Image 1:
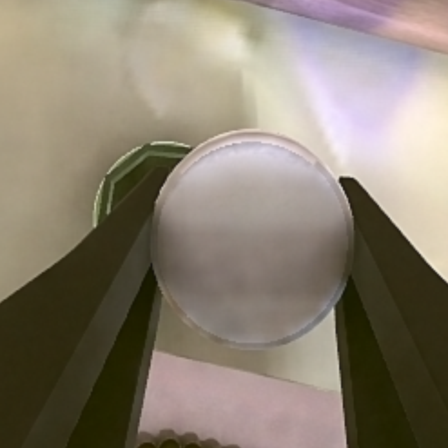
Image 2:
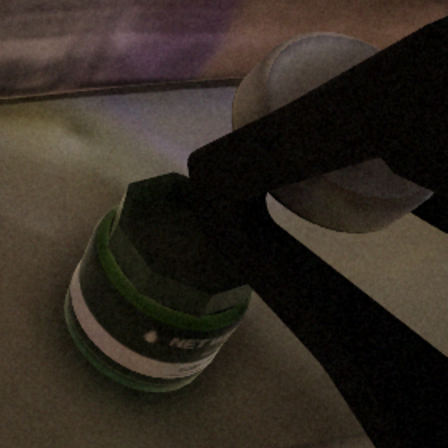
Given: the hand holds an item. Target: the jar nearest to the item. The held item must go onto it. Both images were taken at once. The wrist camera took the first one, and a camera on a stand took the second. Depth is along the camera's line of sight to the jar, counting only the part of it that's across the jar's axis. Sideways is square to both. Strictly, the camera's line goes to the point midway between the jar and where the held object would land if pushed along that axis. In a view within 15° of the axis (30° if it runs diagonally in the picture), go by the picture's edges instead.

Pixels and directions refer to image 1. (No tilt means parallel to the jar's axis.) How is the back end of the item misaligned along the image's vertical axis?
Tilted down
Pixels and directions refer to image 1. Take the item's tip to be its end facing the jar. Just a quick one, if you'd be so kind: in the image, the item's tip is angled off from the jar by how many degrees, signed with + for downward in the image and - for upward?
-12°
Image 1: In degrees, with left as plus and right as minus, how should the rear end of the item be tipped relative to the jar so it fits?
-7°
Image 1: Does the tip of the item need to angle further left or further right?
Further left
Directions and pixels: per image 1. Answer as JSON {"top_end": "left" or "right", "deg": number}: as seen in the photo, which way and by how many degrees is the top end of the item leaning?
{"top_end": "left", "deg": 7}
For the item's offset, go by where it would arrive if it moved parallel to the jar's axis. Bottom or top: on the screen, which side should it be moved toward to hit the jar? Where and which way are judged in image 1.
top
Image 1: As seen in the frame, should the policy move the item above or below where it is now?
Above
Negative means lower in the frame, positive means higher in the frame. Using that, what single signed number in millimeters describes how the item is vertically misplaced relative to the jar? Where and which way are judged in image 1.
-4.3 mm
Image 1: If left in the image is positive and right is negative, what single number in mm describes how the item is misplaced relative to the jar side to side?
-15.0 mm
